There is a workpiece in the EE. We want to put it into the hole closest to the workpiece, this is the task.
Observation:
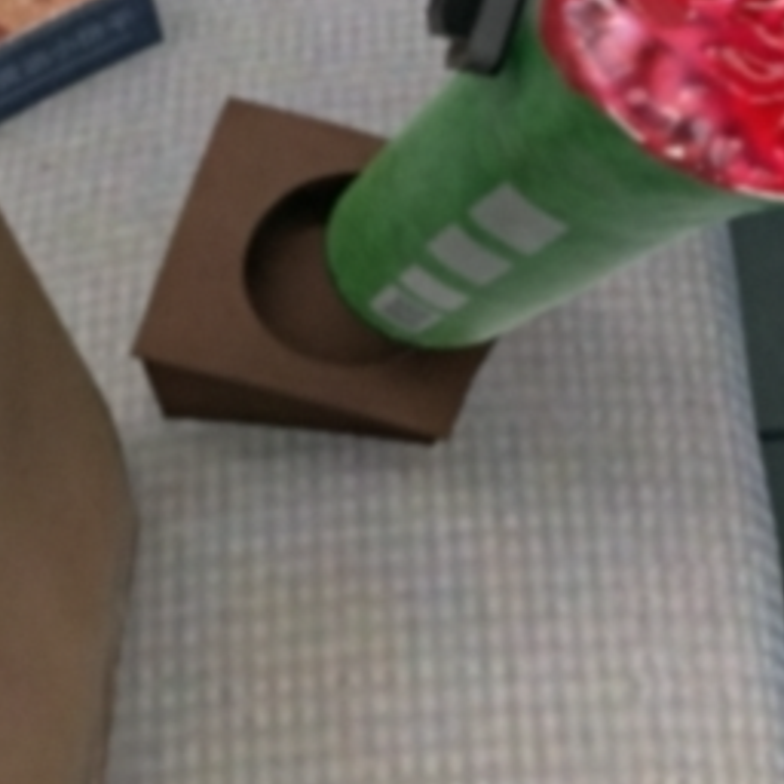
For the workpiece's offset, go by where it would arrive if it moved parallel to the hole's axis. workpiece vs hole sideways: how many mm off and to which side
22 mm, right
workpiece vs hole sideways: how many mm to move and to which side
22 mm, left
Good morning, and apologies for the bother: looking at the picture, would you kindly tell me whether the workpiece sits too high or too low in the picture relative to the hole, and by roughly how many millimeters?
Too high, by 2 mm
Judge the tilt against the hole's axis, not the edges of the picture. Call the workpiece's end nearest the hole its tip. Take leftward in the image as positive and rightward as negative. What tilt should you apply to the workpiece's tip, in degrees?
-8°
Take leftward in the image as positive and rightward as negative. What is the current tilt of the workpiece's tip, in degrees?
8°
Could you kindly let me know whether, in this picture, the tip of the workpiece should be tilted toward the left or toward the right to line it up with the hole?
The tip should be tilted toward the right.
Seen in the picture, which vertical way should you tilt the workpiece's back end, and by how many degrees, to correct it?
Down, 7°
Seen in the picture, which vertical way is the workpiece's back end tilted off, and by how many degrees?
Up, 7°
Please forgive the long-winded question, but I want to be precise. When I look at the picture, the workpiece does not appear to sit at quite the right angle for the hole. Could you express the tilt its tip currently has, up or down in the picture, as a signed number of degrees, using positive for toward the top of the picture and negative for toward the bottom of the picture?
-7°
